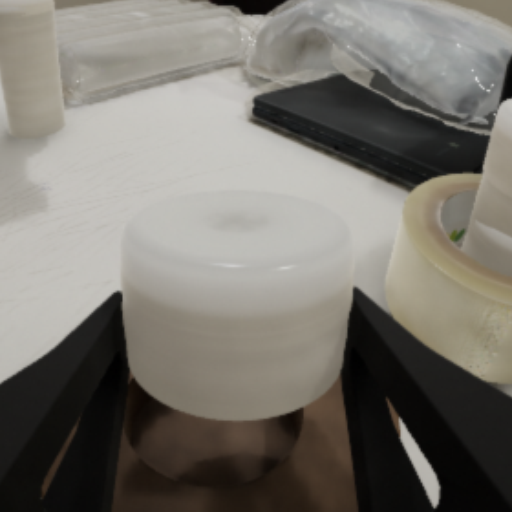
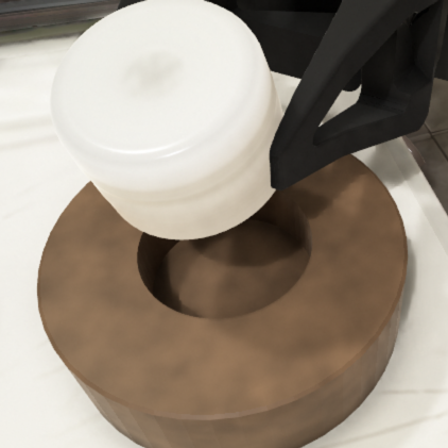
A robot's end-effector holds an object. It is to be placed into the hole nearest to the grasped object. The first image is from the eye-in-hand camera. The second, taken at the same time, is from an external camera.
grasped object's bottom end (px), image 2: (196, 153)
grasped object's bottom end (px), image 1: (235, 348)
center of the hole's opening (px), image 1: (212, 407)
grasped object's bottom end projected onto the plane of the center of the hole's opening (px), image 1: (232, 417)
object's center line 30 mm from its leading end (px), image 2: (159, 85)
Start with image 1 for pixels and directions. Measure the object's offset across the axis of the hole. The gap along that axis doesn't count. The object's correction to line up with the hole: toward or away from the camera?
Away
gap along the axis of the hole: 33 mm
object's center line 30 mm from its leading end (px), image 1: (237, 238)
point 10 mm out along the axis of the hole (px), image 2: (220, 223)
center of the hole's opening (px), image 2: (225, 243)
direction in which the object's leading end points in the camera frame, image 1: [-0.01, 0.98, 0.22]
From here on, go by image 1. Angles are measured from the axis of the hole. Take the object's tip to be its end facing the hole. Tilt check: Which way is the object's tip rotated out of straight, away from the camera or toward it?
The tip is rotated 14° toward the camera.
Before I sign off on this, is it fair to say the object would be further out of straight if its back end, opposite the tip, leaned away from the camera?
Yes
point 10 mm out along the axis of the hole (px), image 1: (211, 388)
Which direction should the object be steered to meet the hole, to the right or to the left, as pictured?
It should be steered to the left.
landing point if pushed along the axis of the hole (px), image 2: (214, 228)
